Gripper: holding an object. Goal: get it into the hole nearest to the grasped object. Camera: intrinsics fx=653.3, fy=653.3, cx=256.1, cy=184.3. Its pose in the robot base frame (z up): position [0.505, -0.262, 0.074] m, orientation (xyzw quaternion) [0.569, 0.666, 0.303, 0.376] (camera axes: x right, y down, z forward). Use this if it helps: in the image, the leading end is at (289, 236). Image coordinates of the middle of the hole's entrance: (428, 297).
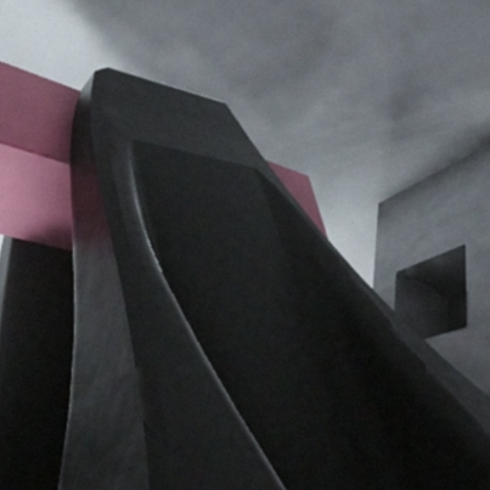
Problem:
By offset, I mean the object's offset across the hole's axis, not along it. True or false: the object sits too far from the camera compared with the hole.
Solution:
True
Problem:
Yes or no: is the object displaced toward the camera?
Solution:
No
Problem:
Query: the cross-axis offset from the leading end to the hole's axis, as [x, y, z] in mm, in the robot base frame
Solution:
[-5.1, 2.8, 3.1]
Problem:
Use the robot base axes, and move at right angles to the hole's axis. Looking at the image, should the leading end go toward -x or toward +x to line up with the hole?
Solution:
-x
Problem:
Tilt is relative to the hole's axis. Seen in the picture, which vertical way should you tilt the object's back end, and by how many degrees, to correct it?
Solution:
Up, 6°
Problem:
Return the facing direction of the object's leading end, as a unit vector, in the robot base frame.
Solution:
[0.54, 0.82, -0.19]
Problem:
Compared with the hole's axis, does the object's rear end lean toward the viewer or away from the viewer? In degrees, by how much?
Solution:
toward, 10 deg
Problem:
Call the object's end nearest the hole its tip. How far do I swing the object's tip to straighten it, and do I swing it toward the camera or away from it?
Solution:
10°, toward the camera
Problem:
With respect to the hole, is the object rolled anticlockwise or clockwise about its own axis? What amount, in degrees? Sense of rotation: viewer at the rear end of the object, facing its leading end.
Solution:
anticlockwise, 18 deg
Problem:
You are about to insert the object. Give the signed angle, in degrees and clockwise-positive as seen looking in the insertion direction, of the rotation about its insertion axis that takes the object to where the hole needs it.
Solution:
+18°
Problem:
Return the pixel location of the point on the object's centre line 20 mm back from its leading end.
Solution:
(185, 205)
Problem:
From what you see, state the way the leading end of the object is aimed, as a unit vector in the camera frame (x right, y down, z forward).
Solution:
[0.80, 0.27, 0.54]
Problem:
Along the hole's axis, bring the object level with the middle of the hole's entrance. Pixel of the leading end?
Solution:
(405, 289)
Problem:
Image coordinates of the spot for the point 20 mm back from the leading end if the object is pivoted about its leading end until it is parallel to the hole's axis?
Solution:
(183, 187)
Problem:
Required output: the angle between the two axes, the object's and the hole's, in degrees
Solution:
12 deg
